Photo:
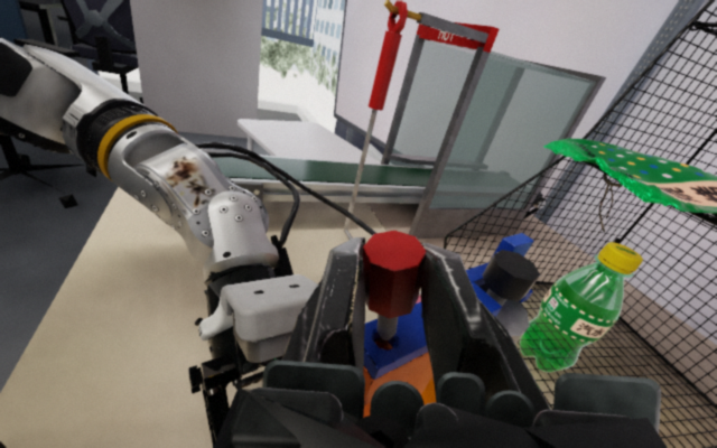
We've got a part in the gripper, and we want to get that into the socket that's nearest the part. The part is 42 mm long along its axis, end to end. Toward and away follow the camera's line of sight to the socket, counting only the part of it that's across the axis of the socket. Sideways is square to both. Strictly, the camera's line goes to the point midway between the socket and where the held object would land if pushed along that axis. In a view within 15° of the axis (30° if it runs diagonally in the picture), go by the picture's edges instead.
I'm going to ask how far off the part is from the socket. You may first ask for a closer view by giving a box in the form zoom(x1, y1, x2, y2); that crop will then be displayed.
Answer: zoom(340, 250, 460, 370)
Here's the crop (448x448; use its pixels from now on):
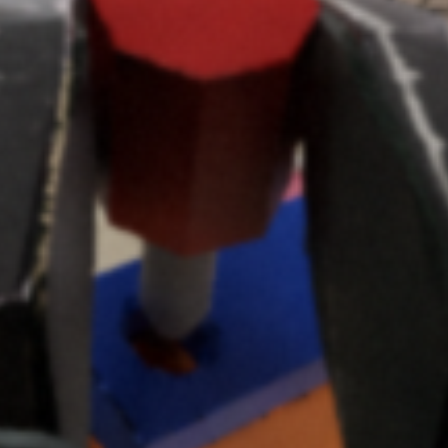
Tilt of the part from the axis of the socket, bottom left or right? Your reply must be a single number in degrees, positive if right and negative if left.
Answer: 10
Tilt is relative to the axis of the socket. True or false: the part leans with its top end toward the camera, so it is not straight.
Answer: True
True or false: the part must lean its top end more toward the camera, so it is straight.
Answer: False
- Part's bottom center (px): [172, 321]
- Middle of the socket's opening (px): [170, 331]
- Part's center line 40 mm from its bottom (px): [202, 14]
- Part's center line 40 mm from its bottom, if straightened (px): [302, 2]
